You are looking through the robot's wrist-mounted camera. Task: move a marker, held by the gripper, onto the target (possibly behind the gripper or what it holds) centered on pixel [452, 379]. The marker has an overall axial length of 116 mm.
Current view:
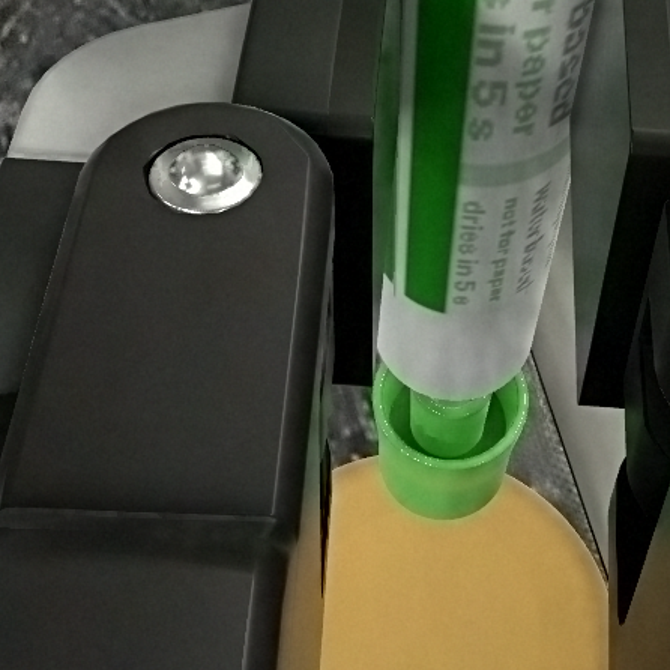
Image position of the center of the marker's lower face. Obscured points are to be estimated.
(453, 332)

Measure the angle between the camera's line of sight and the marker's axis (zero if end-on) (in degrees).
28

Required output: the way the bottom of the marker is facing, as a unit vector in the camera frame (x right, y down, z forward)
[0.00, 0.45, 0.89]

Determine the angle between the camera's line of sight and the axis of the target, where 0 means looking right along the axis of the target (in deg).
24

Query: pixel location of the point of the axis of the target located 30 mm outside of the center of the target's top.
(466, 255)

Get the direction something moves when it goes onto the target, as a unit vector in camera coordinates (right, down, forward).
[0.01, 0.41, 0.91]

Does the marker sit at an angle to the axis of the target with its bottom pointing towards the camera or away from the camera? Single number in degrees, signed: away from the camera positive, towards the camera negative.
-3

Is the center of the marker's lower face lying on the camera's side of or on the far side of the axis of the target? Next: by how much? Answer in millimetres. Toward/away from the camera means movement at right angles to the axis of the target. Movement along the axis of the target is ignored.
0.1 mm to the camera's side
